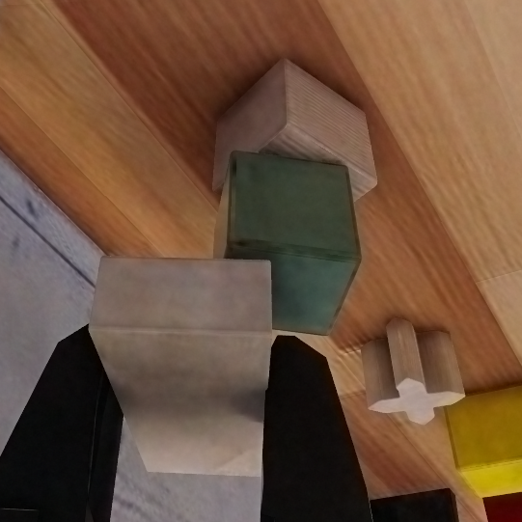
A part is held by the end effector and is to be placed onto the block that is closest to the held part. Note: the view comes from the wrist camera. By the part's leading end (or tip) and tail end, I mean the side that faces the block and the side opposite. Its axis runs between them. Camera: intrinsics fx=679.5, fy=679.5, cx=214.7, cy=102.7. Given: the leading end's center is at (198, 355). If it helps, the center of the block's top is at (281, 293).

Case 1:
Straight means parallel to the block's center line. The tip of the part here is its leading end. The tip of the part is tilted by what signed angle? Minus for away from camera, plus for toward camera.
+10°
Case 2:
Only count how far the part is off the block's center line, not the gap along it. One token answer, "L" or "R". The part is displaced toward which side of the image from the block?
L
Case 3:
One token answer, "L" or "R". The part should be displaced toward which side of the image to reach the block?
R
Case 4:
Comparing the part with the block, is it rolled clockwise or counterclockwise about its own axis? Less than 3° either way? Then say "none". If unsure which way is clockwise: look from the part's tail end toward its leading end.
Counterclockwise
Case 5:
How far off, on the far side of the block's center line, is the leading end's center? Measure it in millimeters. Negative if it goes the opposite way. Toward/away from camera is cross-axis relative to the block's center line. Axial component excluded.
11.9
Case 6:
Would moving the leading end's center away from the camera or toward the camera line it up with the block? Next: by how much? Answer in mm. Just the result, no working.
Toward, 11.9 mm
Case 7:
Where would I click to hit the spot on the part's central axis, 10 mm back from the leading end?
(195, 402)
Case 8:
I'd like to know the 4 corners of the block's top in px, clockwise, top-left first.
(225, 241), (365, 259), (331, 339), (207, 324)
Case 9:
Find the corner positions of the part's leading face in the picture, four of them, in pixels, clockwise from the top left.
(100, 253), (271, 258), (260, 420), (152, 416)
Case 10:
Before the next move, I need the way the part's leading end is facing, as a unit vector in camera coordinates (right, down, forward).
[0.05, -0.75, 0.66]
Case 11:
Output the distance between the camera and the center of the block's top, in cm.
15.6 cm
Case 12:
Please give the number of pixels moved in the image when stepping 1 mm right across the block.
4.6
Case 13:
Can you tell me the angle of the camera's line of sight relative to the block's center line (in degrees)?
54°
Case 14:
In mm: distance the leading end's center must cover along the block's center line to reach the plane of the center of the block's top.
8.5 mm
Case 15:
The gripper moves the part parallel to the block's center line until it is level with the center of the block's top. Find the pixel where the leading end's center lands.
(200, 321)
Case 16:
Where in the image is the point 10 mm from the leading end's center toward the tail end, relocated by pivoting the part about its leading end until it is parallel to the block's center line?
(194, 398)
